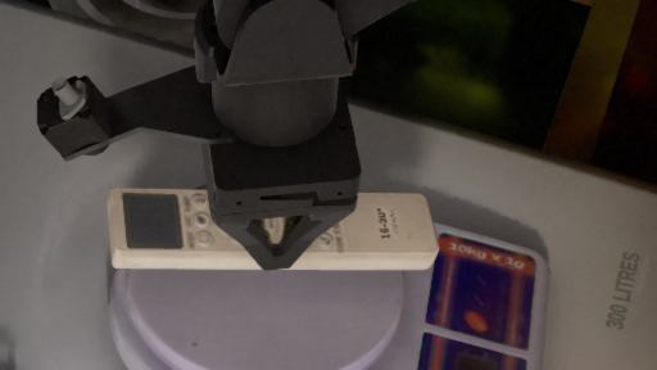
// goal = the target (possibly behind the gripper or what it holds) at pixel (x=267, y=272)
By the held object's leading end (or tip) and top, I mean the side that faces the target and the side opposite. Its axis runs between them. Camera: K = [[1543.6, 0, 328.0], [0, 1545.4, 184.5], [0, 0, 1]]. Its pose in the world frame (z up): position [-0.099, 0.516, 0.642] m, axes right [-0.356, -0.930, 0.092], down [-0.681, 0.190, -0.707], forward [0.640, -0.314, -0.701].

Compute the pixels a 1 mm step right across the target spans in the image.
1.9
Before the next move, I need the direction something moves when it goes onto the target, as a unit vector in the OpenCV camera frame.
[-0.09, 0.71, 0.70]
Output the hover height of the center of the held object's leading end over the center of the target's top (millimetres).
25 mm
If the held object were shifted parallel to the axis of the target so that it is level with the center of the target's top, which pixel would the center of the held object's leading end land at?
(267, 274)
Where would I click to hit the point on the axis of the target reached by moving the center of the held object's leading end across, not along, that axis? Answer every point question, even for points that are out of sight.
(270, 239)
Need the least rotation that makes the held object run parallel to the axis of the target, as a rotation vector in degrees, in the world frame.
[-5, 8, 0]
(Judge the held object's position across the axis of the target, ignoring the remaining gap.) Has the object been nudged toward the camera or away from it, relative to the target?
Toward it
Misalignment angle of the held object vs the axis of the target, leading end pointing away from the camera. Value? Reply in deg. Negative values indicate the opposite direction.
5
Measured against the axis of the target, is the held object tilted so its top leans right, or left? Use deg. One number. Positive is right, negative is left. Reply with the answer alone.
8
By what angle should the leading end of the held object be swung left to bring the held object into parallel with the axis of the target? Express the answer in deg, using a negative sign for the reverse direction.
-8
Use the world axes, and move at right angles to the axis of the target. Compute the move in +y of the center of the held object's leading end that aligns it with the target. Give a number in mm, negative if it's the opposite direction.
0
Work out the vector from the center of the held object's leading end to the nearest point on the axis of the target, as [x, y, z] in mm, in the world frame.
[1.6, -0.4, 0.0]
